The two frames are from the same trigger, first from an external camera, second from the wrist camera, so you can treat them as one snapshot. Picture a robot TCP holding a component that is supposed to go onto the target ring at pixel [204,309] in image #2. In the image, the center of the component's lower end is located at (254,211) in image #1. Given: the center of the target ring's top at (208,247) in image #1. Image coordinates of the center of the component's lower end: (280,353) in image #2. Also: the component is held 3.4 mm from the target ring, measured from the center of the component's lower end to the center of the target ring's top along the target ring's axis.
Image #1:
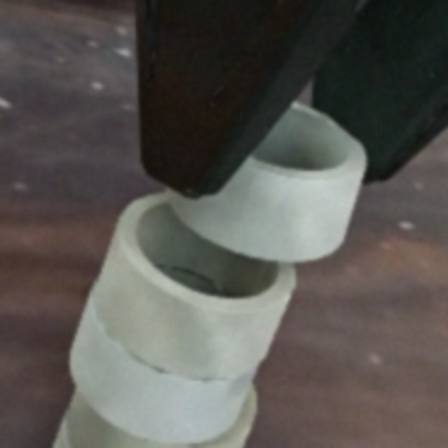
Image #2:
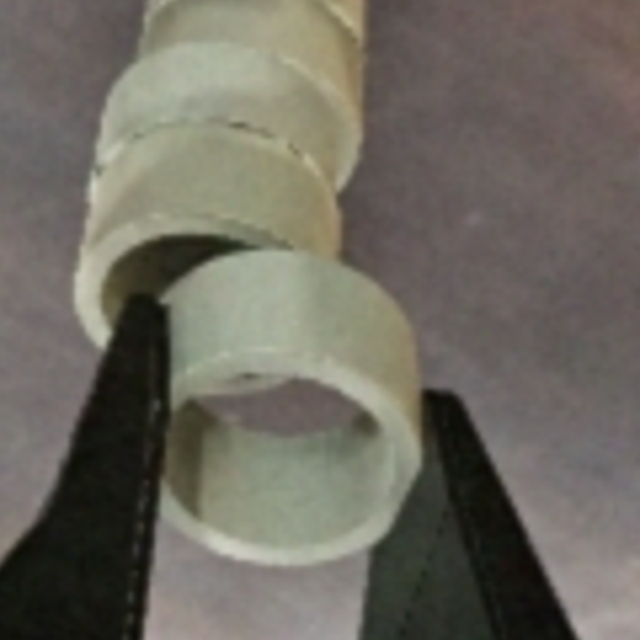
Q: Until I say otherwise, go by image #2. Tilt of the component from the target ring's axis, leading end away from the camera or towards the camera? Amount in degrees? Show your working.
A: If it were straight, the component would be seen about 51° from end-on
It's seen about 45° from end-on
Its rear end leans 51 - 45 = 6° towards the camera, so its leading end points away from the camera
Answer: Away, 6°
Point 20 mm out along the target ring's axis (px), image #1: (263,99)
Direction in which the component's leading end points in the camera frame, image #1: [-0.24, 0.93, 0.28]
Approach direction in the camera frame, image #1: [-0.30, 0.89, 0.35]
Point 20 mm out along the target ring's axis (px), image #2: (179,542)
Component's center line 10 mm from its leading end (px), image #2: (276,458)
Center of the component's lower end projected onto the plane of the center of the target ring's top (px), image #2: (282,318)
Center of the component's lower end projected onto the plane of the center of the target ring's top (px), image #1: (245,235)
